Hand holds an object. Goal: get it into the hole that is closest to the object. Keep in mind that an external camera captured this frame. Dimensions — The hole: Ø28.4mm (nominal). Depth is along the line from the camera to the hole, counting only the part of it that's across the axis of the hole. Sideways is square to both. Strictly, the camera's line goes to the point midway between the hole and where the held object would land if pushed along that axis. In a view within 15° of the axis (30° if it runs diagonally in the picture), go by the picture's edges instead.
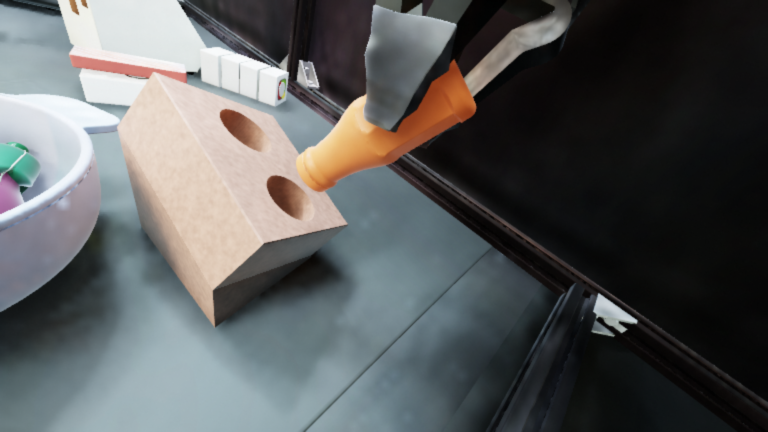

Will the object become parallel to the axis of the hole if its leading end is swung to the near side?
yes
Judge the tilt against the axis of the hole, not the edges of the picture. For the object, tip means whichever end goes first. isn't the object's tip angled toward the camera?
no
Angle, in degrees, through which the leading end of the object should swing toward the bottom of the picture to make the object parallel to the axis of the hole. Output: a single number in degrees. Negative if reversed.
+9
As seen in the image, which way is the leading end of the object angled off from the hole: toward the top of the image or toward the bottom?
top
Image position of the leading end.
[311, 173]
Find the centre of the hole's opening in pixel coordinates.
[292, 197]
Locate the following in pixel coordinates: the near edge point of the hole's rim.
[280, 208]
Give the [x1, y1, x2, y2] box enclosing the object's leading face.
[294, 154, 326, 192]
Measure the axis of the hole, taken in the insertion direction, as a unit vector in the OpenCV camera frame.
[-0.75, 0.59, 0.31]
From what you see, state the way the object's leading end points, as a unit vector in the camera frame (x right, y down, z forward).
[-0.82, 0.40, 0.42]
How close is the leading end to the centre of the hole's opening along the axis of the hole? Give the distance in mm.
16.9 mm
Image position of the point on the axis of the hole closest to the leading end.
[315, 176]
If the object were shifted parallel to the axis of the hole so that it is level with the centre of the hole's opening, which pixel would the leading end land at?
[288, 195]
